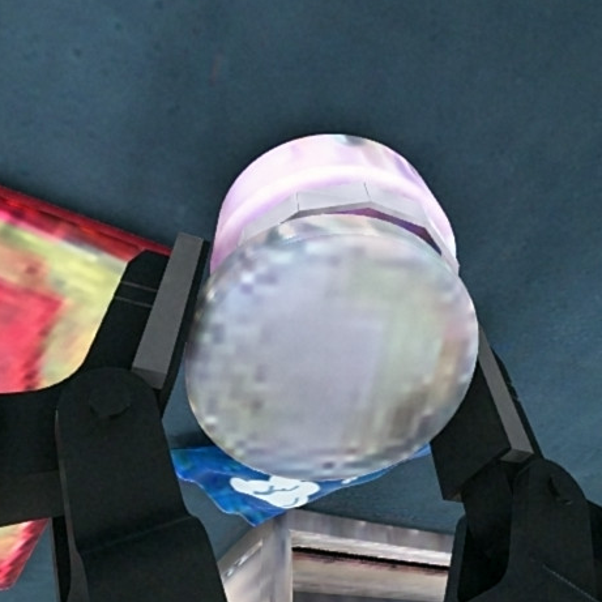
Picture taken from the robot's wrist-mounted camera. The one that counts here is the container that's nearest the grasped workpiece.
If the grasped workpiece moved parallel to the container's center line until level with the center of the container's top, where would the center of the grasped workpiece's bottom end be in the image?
(325, 316)

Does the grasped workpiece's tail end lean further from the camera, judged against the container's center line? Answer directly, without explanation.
No

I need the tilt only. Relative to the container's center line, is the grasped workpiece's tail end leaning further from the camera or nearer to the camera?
Nearer

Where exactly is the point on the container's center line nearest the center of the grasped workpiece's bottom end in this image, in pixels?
(349, 334)

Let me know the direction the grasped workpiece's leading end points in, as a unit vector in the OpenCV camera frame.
[-0.15, -0.40, 0.90]

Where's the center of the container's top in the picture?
(343, 305)

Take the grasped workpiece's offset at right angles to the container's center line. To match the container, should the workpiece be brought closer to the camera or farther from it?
Closer

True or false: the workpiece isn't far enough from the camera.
False

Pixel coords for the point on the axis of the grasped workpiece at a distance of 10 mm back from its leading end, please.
(338, 373)

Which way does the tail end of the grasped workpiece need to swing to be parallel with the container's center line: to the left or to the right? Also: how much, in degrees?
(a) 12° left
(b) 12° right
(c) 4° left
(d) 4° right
c

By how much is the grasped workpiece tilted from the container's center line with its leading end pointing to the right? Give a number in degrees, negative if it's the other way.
-4

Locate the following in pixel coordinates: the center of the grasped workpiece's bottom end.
(330, 346)

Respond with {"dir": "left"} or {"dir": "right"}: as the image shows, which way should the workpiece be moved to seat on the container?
{"dir": "right"}

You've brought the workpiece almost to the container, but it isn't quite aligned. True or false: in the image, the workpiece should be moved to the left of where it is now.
False

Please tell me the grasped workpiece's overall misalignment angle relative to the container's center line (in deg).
14°

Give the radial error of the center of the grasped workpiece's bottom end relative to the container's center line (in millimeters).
5 mm
